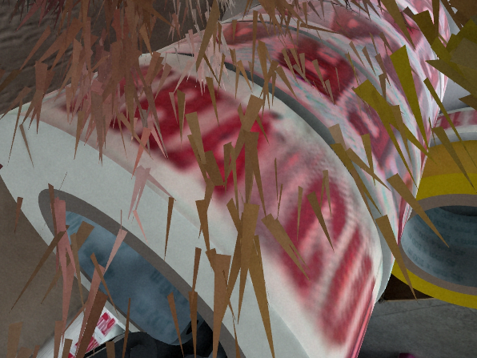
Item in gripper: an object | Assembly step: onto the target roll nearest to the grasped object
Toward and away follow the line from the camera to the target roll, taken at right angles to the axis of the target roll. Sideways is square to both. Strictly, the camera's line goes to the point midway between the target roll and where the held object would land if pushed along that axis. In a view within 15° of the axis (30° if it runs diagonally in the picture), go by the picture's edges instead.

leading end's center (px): (207, 220)
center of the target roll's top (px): (214, 218)
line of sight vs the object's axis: 60 degrees
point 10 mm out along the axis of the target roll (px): (201, 232)
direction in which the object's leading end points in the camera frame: [0.56, -0.59, 0.58]
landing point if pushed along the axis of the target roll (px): (216, 209)
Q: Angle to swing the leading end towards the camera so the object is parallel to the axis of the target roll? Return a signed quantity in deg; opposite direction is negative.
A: -1
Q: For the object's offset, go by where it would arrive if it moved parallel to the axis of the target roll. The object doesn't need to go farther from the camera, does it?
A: Yes, it does.
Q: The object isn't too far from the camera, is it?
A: No, it isn't.
